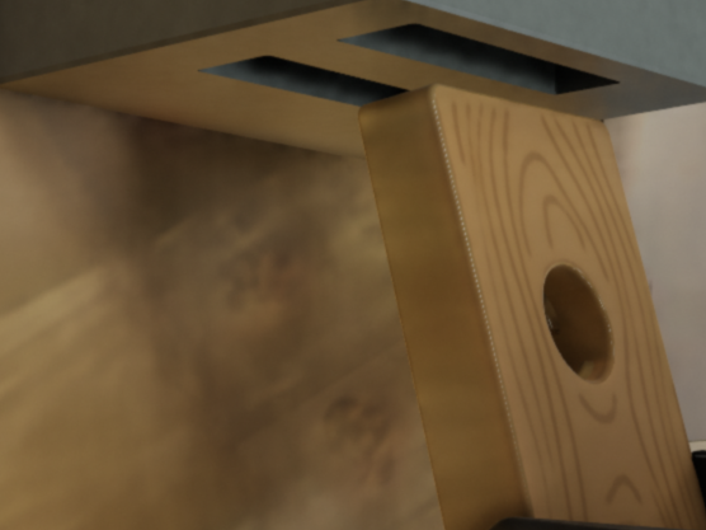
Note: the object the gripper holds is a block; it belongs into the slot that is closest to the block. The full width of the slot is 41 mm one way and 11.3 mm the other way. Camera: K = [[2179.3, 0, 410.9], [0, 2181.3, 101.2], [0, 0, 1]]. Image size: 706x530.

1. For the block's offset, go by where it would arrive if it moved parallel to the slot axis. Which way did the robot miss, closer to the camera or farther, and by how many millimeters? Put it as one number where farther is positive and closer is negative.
+6 mm
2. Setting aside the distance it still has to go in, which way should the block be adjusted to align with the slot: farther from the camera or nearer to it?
Nearer
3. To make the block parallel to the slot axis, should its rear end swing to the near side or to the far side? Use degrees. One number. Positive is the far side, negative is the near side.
+3.1
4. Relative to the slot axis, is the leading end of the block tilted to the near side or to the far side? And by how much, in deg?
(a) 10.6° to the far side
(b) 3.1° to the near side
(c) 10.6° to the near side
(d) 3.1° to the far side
d
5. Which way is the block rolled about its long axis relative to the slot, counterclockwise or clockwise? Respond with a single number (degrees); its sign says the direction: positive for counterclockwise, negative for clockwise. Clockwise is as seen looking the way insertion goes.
-3.9
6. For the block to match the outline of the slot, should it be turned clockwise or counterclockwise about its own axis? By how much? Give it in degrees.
counterclockwise, 3.9°
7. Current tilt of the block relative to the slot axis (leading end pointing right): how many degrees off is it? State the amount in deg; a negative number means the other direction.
-10.7
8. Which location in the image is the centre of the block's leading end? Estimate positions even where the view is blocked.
(488, 106)
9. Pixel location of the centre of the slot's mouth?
(487, 62)
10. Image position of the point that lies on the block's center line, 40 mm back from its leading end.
(564, 440)
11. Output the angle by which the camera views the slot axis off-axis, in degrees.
77.1°
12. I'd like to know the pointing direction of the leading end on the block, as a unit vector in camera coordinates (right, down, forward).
[-0.20, -0.94, 0.26]
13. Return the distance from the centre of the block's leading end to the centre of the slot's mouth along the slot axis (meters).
0.004 m
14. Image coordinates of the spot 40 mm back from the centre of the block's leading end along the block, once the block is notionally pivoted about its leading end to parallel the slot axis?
(499, 449)
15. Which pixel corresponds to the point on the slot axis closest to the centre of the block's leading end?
(488, 96)
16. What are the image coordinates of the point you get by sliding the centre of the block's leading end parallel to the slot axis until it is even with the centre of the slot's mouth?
(487, 73)
